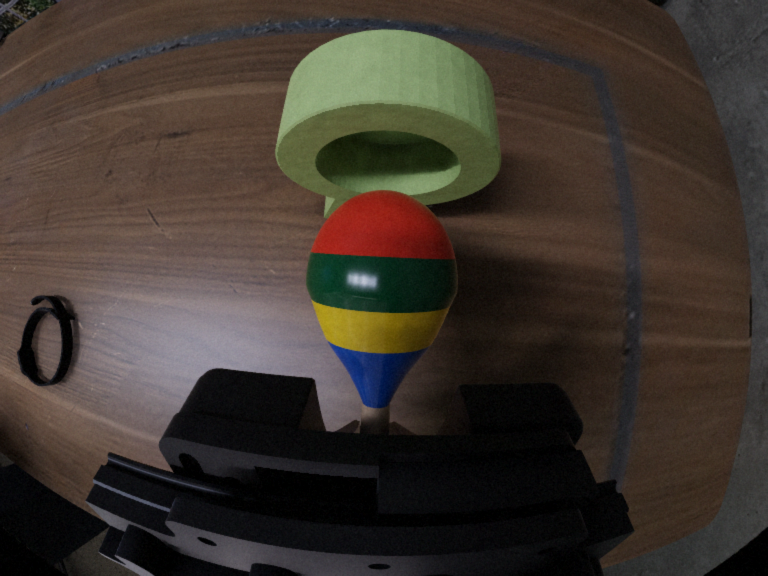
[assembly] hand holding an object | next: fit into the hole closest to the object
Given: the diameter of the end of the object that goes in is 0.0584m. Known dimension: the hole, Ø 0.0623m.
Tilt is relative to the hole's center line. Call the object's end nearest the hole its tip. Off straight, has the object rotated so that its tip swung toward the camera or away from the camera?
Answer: Toward the camera
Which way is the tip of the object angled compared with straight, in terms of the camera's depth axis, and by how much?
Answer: Toward the camera, 13°
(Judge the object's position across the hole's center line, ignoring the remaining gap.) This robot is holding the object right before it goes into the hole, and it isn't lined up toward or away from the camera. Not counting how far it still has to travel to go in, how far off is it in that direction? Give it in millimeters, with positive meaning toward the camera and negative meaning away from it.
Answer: +10 mm
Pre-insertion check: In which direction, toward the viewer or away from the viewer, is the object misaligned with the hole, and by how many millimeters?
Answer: Toward the viewer, 10 mm
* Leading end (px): (386, 190)
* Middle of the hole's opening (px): (387, 169)
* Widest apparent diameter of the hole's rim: 145 px
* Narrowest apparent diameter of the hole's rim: 65 px
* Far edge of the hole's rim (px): (386, 195)
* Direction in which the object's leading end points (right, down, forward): [0.05, -0.99, -0.12]
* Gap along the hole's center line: 14 mm
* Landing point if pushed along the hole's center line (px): (387, 158)
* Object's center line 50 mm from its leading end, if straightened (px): (380, 320)
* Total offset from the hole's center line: 10 mm
